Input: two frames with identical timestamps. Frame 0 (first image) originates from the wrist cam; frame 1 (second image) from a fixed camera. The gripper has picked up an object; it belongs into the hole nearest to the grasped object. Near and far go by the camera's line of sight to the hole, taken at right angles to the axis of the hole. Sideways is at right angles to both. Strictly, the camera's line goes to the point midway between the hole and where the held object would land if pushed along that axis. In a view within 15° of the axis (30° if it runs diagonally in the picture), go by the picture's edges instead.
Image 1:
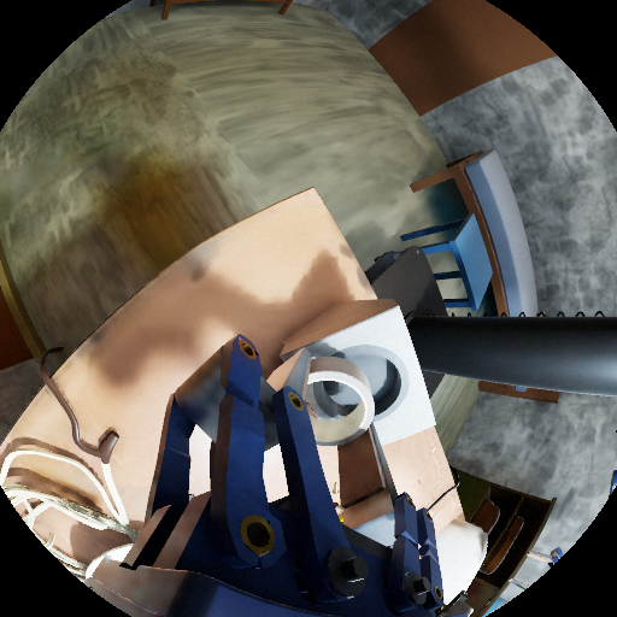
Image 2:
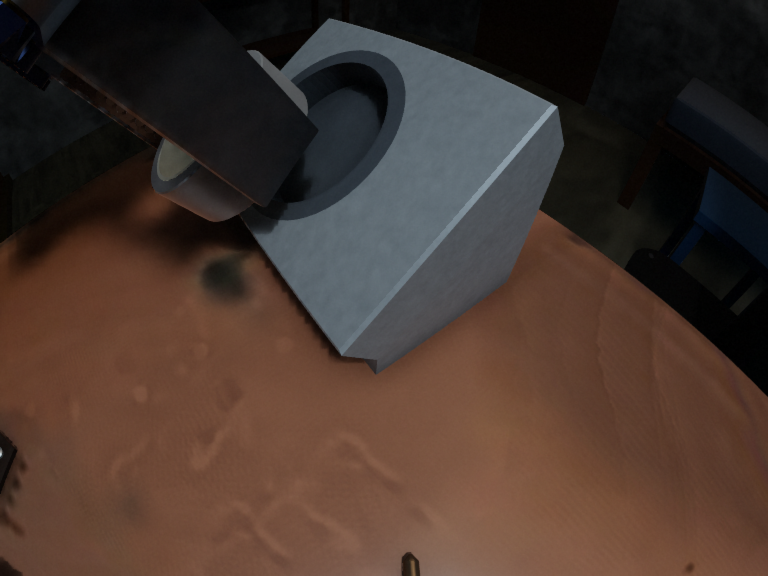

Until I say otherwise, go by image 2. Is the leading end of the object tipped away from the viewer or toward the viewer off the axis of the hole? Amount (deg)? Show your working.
Leading end at (247, 150)
10 mm back along its center line: (221, 132)
If it were straight, that would be at (221, 134)
The difference has a component of 1.3 px away from the viewer
At about 1.58 px/mm, that's 1.3 / 1.58 = 0.8 mm
Its rear end leans asin(0.8 / 10) = 5° that way, so its leading end points toward the viewer
=> Toward, 5°
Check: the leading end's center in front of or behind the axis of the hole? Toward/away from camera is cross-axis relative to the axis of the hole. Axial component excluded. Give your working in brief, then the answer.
Image 2: leading end at (247, 150), hole at (313, 126)
Image 1: leading end at (328, 394), hole at (362, 388)
Let g be the gap along the axis, d the offset away from image 2's camera, and s the offset downward in image 2
s ≈ 16.4 mm
In image 2 it looks 10.6 mm out along the axis: 0.8 g + 0.6 d - 0.06 s = 10.6
In image 1 it looks 0.0 mm out along the axis: 0.58 g - 0.78 d + 0.23 s = 0.0
Solving: g = 7.0 mm, d = 10.0 mm
=> Behind
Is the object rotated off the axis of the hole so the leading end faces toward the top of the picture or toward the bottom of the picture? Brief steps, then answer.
Leading end at (247, 150)
10 mm back along its center line: (221, 132)
If it were straight, that would be at (221, 134)
The difference has a component of 1.7 px toward the top of the picture
At about 3.66 px/mm, that's 1.7 / 3.66 = 0.5 mm
Its rear end leans asin(0.5 / 10) = 3° that way, so its leading end points toward the bottom of the picture
=> Down
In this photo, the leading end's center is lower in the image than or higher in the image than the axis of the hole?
Lower
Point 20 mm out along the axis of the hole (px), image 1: (365, 410)
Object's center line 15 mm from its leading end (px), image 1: (327, 409)
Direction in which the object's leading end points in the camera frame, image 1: [0.10, -0.18, 0.98]
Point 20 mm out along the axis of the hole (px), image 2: (265, 87)
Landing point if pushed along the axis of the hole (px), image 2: (263, 160)
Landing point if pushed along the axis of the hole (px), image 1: (328, 387)
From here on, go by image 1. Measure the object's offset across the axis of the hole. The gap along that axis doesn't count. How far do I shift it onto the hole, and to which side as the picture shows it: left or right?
19.0 mm to the right
